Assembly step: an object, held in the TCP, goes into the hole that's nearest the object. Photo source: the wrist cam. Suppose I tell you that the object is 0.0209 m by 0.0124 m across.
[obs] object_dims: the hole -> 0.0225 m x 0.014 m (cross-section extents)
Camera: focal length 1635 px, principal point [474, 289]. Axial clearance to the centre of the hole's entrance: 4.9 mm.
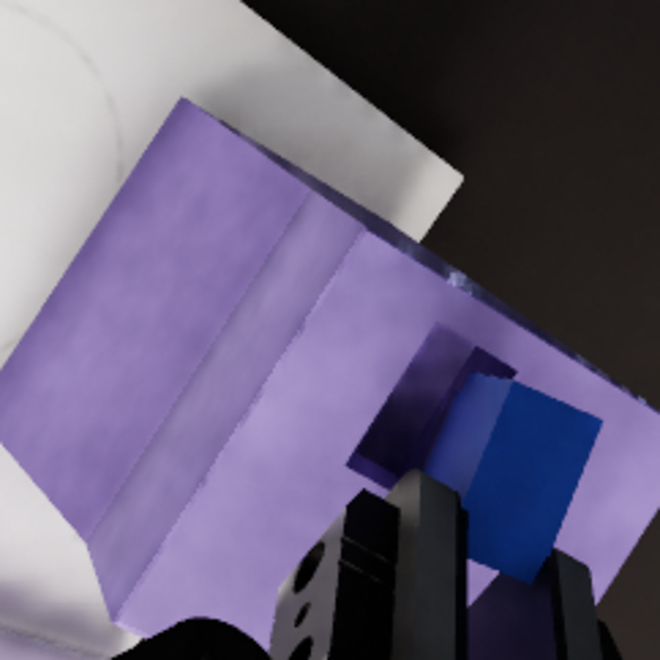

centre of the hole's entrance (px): [432, 417]
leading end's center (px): [455, 458]
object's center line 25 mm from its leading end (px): [522, 482]
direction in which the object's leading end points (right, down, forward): [-0.32, -0.01, 0.95]
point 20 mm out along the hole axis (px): [484, 467]
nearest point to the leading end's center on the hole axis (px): [444, 429]
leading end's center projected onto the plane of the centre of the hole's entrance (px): [443, 446]
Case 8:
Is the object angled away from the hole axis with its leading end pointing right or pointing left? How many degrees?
right, 0.7 degrees
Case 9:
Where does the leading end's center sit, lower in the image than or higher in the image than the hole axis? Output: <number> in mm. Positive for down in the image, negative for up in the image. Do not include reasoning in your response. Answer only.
4
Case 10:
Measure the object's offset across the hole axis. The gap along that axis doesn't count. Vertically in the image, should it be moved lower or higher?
Higher
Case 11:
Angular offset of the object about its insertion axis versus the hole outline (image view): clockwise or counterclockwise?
counterclockwise
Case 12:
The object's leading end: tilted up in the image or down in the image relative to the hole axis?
down
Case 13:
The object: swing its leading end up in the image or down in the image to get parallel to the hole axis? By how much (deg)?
up, 12.4 degrees
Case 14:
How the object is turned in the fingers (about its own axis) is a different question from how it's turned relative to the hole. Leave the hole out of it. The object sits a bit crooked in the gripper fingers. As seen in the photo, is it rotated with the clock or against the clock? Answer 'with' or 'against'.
against
